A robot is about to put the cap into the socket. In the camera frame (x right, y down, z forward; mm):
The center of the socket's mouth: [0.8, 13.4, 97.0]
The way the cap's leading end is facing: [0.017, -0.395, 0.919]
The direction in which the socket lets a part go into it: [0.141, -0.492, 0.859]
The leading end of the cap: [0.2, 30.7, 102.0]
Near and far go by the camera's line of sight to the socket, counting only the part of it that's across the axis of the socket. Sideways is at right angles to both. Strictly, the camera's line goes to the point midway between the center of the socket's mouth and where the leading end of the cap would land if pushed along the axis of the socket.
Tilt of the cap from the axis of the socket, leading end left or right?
Left
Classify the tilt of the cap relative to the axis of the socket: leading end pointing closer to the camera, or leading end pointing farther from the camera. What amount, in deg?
Farther, 8 degrees
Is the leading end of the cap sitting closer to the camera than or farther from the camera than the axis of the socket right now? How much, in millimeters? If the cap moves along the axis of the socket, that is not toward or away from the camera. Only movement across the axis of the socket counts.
Farther, 17.3 mm
